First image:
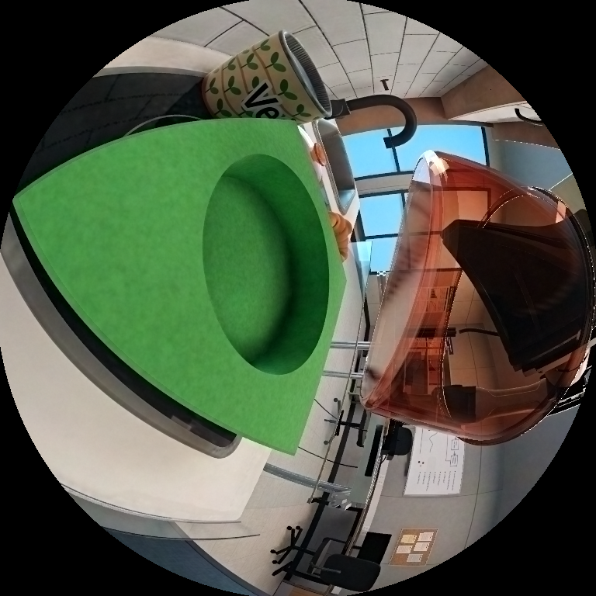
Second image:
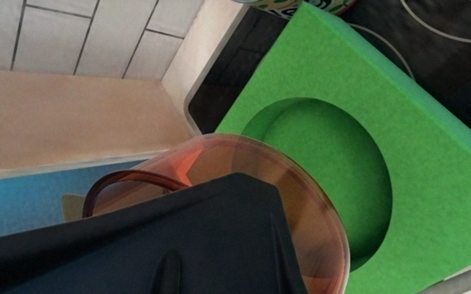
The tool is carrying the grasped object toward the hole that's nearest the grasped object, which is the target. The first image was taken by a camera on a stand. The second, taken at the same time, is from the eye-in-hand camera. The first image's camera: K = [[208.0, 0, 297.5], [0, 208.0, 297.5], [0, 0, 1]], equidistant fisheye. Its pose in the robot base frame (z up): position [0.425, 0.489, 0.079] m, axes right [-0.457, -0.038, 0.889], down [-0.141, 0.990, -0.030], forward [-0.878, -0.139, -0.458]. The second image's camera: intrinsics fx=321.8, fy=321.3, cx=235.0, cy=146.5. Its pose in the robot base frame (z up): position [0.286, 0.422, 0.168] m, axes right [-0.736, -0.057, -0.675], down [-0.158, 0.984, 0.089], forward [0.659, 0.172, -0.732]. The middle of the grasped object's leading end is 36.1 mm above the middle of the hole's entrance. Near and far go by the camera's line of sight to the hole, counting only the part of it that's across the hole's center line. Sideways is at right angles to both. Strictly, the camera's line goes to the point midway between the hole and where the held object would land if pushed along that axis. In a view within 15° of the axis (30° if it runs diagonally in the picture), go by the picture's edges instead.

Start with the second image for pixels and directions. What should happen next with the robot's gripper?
Tilt the grasped object's rear end 19° toward the top of the picture, pivoting on its leading end. Shift the grasped object 7.8 mm toward the top of the picture and 4.4 mm toward the viewer. Then guide it straight in.
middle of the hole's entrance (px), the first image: [293, 261]
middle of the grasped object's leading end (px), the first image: [394, 278]
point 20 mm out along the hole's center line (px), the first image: [345, 255]
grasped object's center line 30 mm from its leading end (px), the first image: [474, 304]
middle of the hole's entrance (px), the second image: [296, 187]
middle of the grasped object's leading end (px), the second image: [245, 227]
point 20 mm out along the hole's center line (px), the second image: [270, 196]
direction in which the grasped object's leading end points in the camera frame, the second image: [0.53, -0.38, 0.76]
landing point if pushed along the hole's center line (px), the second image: [295, 206]
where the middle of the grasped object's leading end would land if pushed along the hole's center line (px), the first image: [293, 284]
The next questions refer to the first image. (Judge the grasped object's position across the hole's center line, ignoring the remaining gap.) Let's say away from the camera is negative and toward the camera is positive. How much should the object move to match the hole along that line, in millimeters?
-2.2 mm
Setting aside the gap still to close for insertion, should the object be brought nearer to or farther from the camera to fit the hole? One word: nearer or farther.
farther
